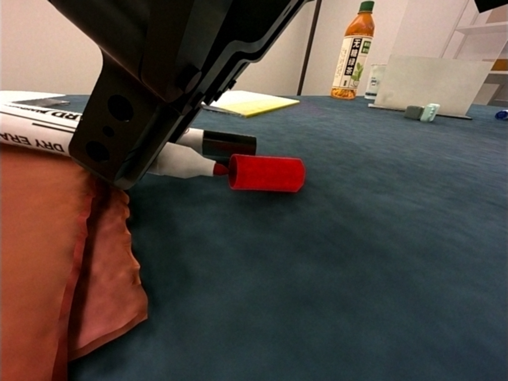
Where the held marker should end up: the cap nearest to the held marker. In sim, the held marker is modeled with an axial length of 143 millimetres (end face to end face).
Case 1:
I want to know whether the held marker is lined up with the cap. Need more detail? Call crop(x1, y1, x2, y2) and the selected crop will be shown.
crop(130, 110, 240, 220)
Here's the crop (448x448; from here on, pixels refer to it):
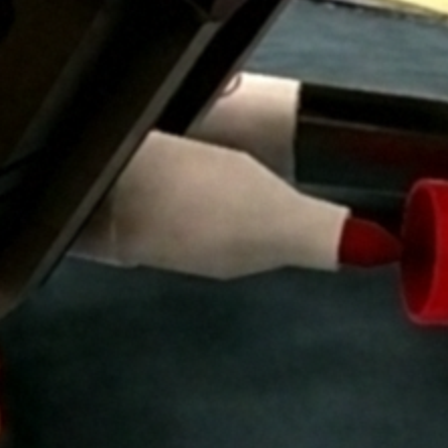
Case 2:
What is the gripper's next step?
Swing the held marker's back end 9° down in the image and 19° towards the camera, pivoting on its leading end. Then slide it straight in.
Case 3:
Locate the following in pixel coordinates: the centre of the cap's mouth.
(417, 251)
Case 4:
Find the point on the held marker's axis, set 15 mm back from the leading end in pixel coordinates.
(255, 221)
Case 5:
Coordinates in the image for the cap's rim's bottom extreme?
(414, 314)
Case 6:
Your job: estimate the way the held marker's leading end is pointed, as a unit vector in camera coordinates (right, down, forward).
[0.98, 0.20, 0.08]
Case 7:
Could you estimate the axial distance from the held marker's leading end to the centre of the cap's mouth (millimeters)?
2
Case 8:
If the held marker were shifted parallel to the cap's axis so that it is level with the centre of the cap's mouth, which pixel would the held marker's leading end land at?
(417, 253)
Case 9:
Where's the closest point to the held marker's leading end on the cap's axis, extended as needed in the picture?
(401, 250)
